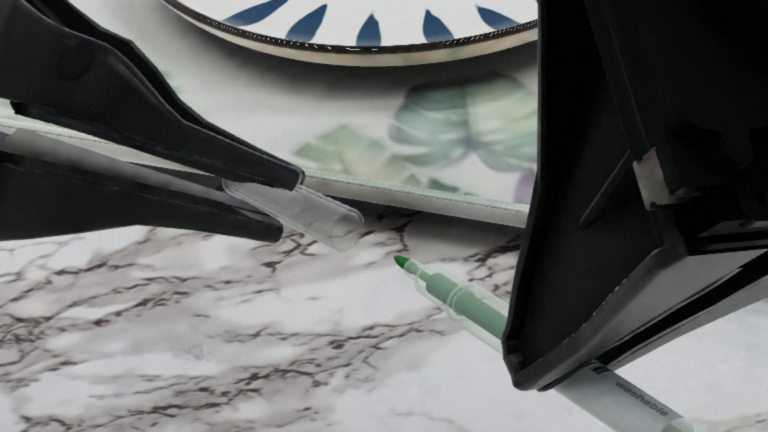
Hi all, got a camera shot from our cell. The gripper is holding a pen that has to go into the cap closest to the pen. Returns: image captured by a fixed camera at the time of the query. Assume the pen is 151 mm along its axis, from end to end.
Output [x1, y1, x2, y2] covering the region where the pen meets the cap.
[290, 170, 490, 370]
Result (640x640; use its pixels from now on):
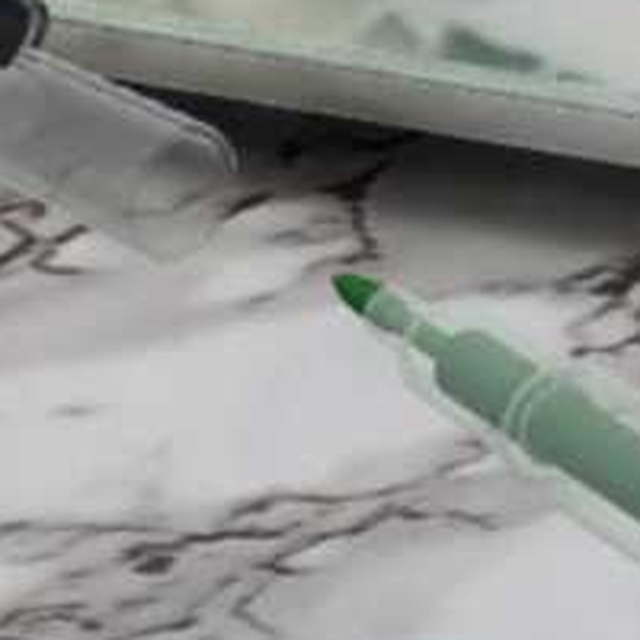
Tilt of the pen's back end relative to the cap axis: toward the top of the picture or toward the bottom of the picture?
Down
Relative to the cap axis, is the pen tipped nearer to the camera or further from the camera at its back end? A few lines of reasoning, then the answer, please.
Leading end at (334, 277)
30 mm back along its center line: (583, 441)
If it were straight, that would be at (633, 425)
The difference has a component of 34.0 px nearer to the camera
At about 9.43 px/mm, that's 34.0 / 9.43 = 3.6 mm
Its back end leans asin(3.6 / 30) = 7° that way, so its leading end points further from the camera
=> Nearer
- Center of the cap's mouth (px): (182, 194)
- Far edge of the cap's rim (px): (219, 212)
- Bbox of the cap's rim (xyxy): [138, 138, 227, 250]
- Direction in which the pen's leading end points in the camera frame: [-0.55, -0.35, 0.76]
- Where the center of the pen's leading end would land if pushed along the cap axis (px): (178, 199)
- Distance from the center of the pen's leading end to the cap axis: 0.5 mm
